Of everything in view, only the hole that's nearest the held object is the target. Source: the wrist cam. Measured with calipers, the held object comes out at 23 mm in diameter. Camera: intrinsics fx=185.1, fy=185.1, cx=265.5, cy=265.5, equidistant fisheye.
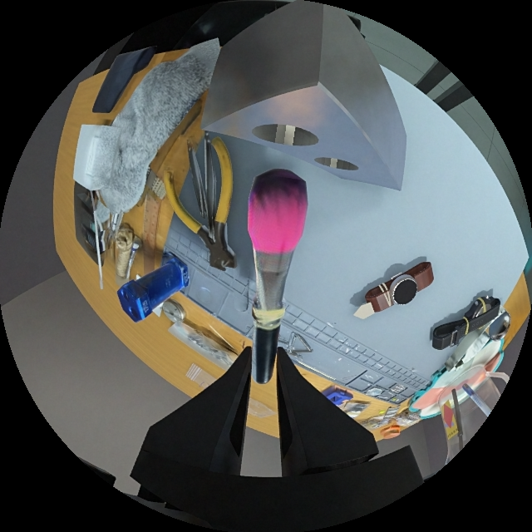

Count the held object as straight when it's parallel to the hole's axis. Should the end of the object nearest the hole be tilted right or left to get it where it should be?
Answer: right

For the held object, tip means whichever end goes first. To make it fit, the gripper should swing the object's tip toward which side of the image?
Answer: Right

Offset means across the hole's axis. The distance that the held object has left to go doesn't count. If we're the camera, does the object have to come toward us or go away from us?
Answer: toward us
